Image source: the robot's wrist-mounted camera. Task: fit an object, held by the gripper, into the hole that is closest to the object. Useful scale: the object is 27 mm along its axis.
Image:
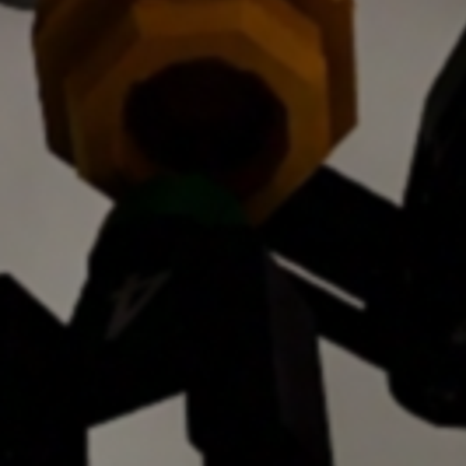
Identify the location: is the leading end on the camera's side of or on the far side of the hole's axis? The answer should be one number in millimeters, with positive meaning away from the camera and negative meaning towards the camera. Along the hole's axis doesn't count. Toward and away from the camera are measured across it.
9.7

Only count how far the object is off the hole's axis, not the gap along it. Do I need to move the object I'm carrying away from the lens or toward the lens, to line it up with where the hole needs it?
I need to move it toward the lens.

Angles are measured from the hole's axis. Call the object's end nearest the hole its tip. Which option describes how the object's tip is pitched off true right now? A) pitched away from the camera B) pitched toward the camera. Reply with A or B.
A

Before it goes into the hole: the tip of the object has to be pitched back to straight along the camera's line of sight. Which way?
Toward the lens

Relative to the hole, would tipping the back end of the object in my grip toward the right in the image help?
Yes

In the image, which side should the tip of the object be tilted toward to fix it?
Left
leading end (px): (181, 233)
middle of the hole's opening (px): (200, 136)
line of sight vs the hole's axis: 30°
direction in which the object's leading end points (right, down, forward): [0.11, -0.33, 0.94]
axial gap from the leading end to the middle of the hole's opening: 3.8 mm
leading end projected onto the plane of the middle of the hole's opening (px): (181, 213)
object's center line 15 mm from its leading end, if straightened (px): (183, 320)
